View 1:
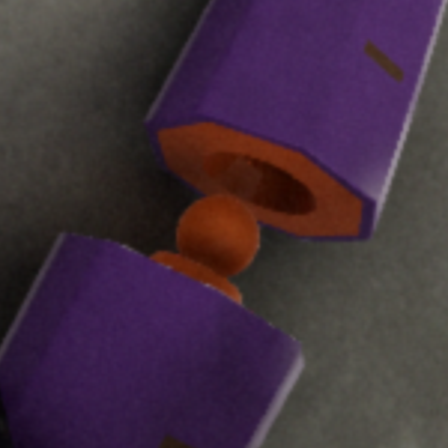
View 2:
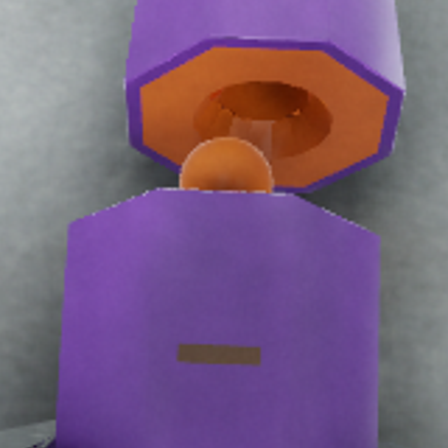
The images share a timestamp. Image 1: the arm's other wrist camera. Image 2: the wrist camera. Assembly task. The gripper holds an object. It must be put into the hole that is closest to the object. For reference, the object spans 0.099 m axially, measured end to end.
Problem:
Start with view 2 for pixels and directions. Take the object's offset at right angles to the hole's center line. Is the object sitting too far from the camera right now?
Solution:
No
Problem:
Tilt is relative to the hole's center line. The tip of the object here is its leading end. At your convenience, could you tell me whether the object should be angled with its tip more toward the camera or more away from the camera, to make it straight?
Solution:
Away
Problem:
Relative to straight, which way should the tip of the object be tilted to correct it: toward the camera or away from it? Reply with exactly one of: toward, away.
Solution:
away
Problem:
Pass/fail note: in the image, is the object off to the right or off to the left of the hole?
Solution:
Off to the left
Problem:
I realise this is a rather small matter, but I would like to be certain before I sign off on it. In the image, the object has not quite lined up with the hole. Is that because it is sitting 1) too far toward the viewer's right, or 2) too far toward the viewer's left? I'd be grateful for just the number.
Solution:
2
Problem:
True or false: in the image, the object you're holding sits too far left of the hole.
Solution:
True
